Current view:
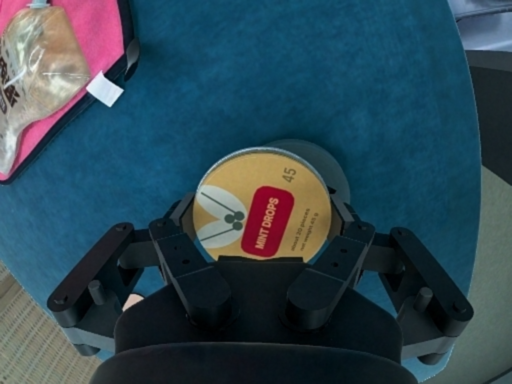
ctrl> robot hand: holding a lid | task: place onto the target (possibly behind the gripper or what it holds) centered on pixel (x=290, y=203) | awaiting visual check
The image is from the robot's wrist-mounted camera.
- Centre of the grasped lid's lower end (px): (262, 215)
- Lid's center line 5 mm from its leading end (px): (261, 219)
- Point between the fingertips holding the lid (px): (262, 206)
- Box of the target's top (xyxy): [230, 145, 350, 249]
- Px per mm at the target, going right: 1.6
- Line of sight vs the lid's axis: 27°
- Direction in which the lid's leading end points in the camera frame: [0.03, -0.36, 0.93]
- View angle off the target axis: 30°
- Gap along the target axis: 15.3 mm
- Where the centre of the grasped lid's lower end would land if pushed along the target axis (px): (264, 201)

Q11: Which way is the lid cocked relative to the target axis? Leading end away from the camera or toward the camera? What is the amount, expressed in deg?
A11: Away, 7°

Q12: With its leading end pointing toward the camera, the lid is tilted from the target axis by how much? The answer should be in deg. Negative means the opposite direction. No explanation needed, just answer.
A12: -7

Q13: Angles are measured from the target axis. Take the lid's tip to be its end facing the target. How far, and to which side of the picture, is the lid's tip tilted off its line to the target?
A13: 4° to the left

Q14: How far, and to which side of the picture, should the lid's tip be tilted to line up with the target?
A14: 4° to the right

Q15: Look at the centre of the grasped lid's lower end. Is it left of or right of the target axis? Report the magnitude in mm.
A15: Left, 16.1 mm

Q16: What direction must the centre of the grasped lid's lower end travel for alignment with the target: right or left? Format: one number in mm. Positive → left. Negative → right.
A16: -16.1
